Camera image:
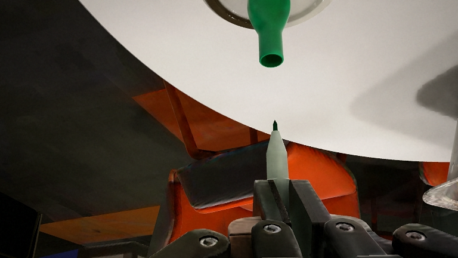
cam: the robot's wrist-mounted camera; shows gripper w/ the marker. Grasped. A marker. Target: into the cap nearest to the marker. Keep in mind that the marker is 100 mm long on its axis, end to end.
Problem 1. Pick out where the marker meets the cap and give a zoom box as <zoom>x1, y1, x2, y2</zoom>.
<zoom>190, 30, 390, 230</zoom>
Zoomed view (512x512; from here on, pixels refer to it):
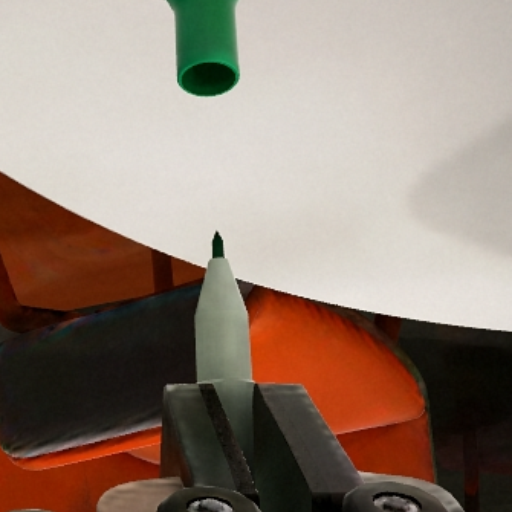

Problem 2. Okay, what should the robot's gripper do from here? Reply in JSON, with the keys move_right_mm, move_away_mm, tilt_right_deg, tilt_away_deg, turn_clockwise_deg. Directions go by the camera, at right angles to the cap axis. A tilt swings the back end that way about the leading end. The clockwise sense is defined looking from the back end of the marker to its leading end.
{"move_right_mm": -0.1, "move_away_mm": 0.1, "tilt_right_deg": 0, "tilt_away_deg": -14, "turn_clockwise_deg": 0}

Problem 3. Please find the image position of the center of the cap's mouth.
(208, 79)

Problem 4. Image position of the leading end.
(216, 229)

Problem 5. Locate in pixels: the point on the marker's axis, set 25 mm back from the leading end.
(224, 385)

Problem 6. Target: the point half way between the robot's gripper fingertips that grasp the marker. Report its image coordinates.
(228, 444)

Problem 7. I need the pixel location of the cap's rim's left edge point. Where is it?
(180, 81)

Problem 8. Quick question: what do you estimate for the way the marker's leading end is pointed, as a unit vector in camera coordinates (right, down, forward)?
[-0.02, -0.97, 0.25]

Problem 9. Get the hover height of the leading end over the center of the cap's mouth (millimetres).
29.7 mm
